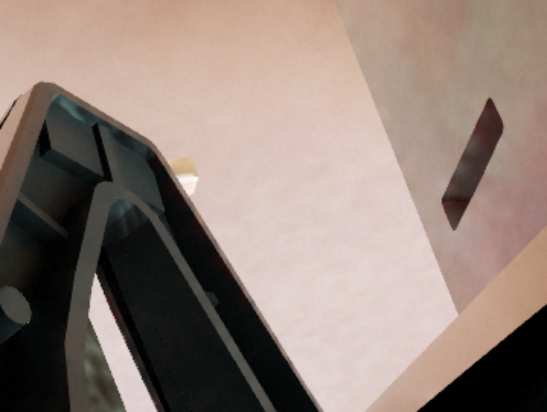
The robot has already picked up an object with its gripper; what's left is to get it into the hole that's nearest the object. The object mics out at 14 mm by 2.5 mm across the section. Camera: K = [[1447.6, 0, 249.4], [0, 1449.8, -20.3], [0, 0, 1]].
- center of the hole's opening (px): [471, 166]
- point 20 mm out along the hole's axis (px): [272, 177]
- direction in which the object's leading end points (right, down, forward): [0.93, -0.06, 0.37]
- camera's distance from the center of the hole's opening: 14.0 cm
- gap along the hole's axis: 27.5 mm
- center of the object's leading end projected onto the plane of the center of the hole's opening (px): [474, 160]

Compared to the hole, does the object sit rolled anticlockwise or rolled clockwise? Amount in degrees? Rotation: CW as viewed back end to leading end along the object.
clockwise, 3 degrees

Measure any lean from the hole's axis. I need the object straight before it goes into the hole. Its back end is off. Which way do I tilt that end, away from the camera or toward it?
Away from the camera.

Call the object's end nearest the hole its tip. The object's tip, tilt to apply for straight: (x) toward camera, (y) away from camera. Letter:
x

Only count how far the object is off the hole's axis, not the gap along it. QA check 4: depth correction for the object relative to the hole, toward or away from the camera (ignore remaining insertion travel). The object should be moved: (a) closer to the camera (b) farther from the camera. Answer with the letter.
b

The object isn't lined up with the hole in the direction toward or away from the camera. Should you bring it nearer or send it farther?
Farther

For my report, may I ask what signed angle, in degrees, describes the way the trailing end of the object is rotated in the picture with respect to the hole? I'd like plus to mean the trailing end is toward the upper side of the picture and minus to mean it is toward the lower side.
-4°

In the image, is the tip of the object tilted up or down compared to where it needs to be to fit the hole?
up
